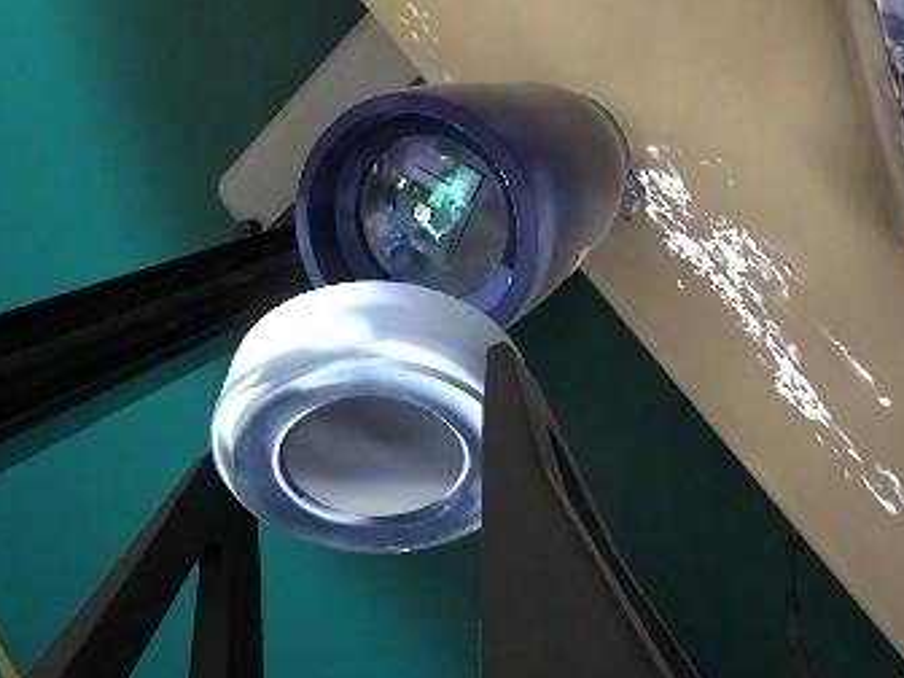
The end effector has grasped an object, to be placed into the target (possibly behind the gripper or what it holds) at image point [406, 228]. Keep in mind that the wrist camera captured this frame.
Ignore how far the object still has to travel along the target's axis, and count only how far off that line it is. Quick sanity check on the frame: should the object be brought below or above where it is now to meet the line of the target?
Above
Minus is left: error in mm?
16.0 mm
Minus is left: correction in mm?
-16.0 mm
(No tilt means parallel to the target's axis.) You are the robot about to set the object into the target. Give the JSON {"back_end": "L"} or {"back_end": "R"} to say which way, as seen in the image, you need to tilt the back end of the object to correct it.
{"back_end": "L"}
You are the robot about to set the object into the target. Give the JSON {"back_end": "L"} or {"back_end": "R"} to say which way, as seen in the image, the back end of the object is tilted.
{"back_end": "R"}
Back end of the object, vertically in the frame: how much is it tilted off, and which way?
22.2°, down
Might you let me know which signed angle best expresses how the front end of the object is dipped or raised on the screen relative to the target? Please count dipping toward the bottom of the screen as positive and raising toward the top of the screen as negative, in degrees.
-22.2°
